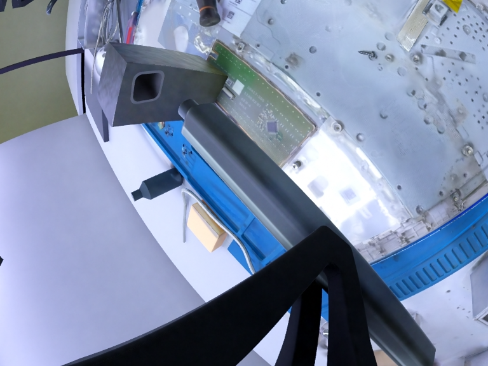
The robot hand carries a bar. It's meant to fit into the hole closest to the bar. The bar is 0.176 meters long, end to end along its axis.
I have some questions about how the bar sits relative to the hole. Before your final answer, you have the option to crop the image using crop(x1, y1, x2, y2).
crop(60, 0, 320, 260)
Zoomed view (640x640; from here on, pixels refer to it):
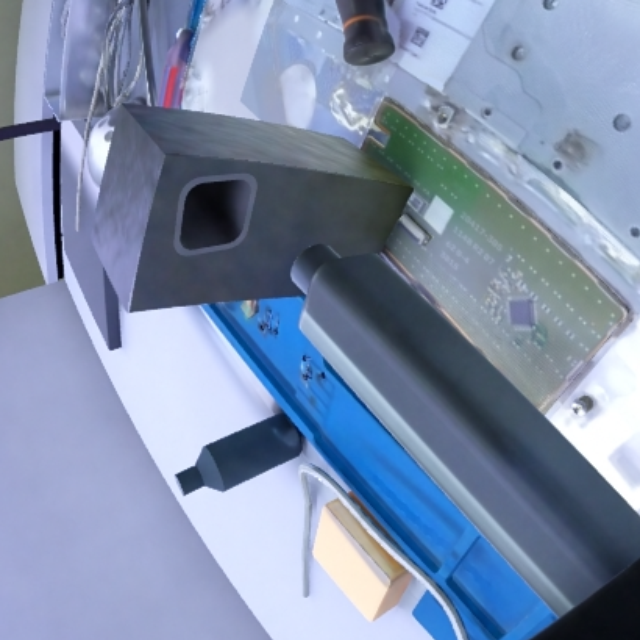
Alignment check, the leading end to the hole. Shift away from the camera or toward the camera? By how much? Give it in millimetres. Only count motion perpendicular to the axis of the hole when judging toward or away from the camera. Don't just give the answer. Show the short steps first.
Leading end at (311, 263), hole at (215, 214)
Gap along the axis ≈ 39.7 mm
Pushed straight in, it lands at (228, 179)
Its miss has a component of 17.5 px toward the camera
Scale that way ≈ 3.08 px/mm
Offset = 17.5 / 3.08 = 5.7 mm
Answer: away, 5.7 mm
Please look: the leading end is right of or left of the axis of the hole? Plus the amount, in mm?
right, 8.0 mm
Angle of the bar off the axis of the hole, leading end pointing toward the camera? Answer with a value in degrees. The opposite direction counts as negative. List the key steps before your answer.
If it were straight, the bar would be seen about 49° from end-on
It's seen about 51° from end-on
Its rear end leans 51 - 49 = 2° away from the camera, so its leading end points toward the camera
Answer: 2
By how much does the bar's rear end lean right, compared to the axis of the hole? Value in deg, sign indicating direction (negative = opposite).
0
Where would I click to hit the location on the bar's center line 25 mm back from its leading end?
(389, 344)
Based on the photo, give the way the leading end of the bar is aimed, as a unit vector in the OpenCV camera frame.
[-0.66, -0.71, 0.24]
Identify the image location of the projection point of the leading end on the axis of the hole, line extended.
(293, 304)
